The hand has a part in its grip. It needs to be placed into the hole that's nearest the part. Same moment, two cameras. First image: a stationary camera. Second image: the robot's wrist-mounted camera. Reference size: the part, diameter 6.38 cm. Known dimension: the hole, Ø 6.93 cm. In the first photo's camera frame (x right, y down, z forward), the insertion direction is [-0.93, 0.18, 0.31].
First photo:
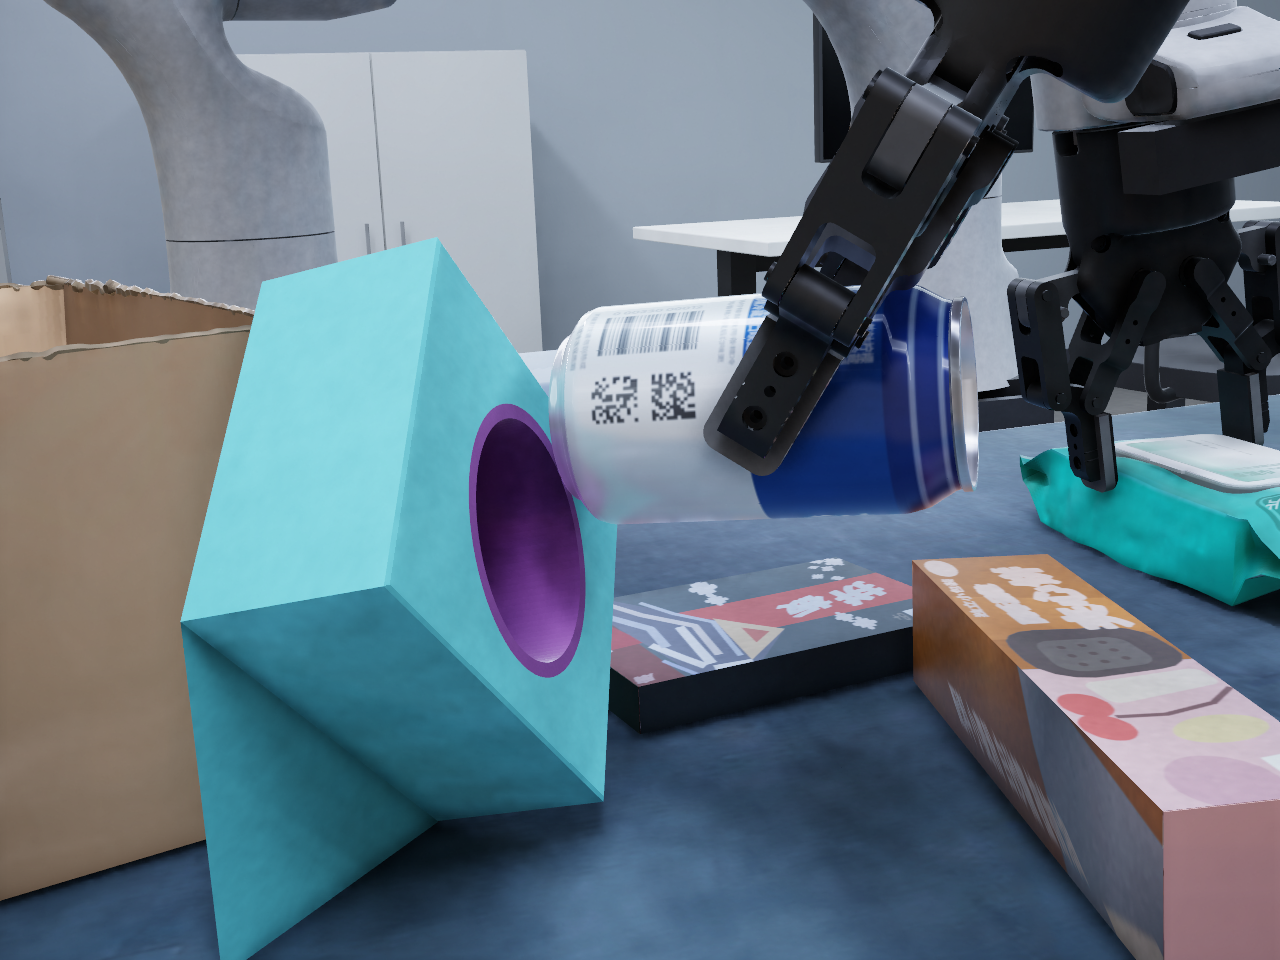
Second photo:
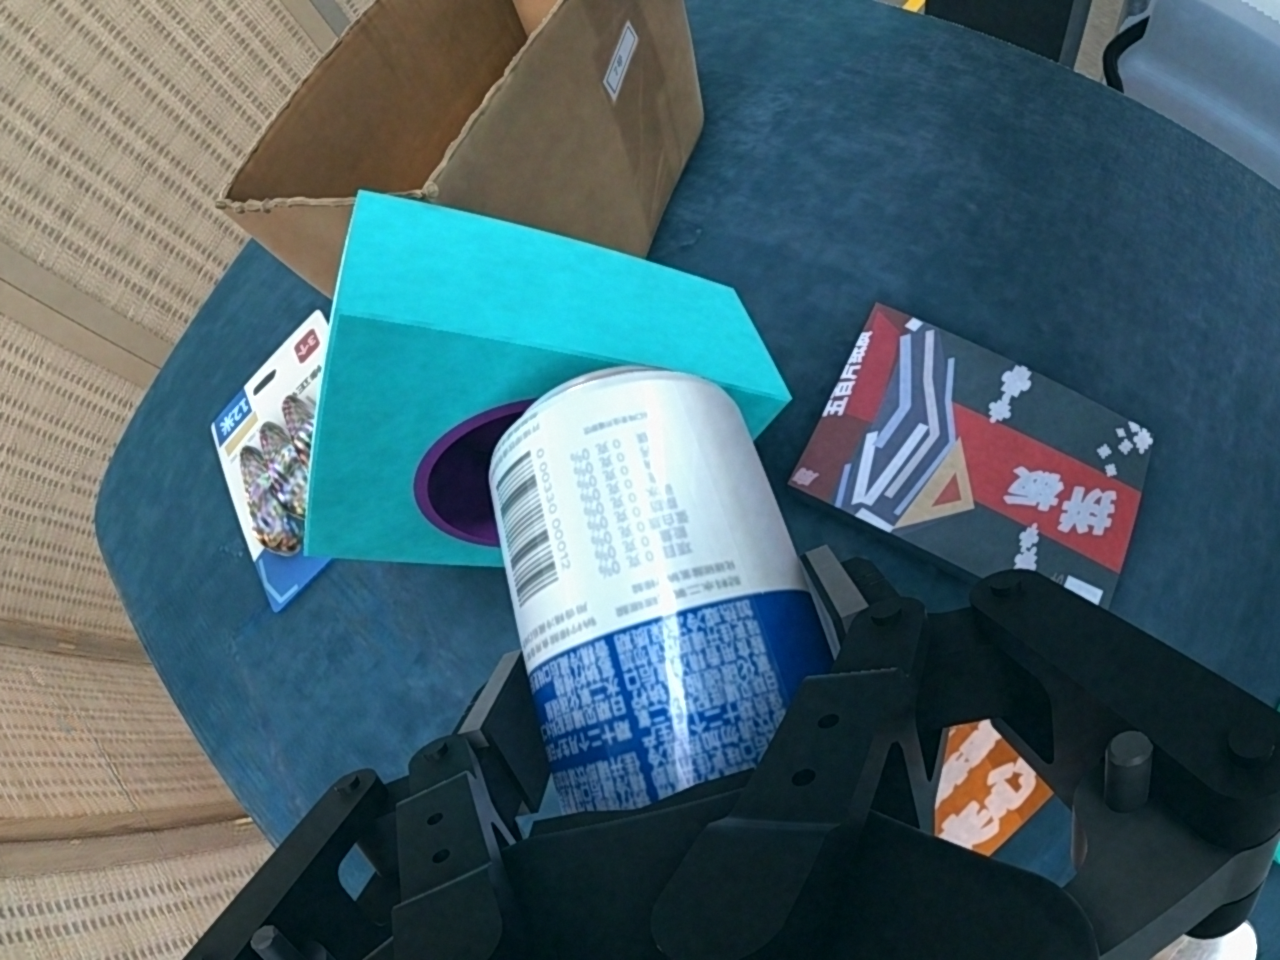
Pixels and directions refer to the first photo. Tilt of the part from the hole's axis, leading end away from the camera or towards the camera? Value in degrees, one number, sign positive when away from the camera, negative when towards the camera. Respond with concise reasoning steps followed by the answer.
If it were straight, the part would be seen about 70° from end-on
It's seen about 70° from end-on
Its rear end leans 70 - 70 = 0°
Answer: 0
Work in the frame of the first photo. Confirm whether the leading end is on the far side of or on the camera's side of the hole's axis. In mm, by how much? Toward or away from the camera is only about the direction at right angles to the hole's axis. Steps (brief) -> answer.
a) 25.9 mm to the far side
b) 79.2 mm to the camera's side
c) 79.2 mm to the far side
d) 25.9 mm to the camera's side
The first photo: leading end at [577, 417], hole at [531, 539]
The second photo: leading end at [608, 424], hole at [540, 484]
Let g be the gap along the axis, d the offset away from the first photo's camera, and s the offset downward in the first photo
s ≈ -31.9 mm
In the first photo it looks 19.4 mm out along the axis: 0.92 g + 0.39 d + 0.02 s = 19.4
In the second photo it looks 19.6 mm across the axis (right is positive): 0.98 d + 0.18 s = 19.6
Solving: g = 10.8 mm, d = 25.9 mm
Answer: a
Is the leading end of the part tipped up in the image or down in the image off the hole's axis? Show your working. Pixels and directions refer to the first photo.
Leading end at [577, 417]
50 mm back along its center line: [741, 407]
If it were straight, that would be at [738, 384]
The difference has a component of 23.5 px down in the image
At about 3.51 px/mm, that's 23.5 / 3.51 = 6.7 mm
Its rear end leans asin(6.7 / 50) = 8° that way, so its leading end points up in the image
Answer: up
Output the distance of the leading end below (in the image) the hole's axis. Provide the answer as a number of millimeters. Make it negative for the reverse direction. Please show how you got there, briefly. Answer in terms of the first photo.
Leading end at [577, 417], hole at [531, 539]
Gap along the axis ≈ 10.8 mm
Pushed straight in, it lands at [543, 424]
Its miss has a component of 110.3 px up in the image
Scale that way ≈ 3.45 px/mm
Offset = 110.3 / 3.45 = 32.0 mm
Answer: -32.0
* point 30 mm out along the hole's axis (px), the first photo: [631, 521]
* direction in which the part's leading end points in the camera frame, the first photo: [-0.95, 0.04, 0.30]
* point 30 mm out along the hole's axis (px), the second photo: [556, 570]
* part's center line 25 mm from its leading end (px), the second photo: [633, 512]
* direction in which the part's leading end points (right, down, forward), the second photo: [-0.26, -0.87, 0.42]
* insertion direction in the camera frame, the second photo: [-0.24, -0.81, 0.54]
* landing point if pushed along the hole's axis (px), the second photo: [599, 393]
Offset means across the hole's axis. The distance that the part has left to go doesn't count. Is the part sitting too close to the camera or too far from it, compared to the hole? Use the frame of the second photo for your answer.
Too close
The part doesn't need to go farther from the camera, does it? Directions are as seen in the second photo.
Yes, it does.
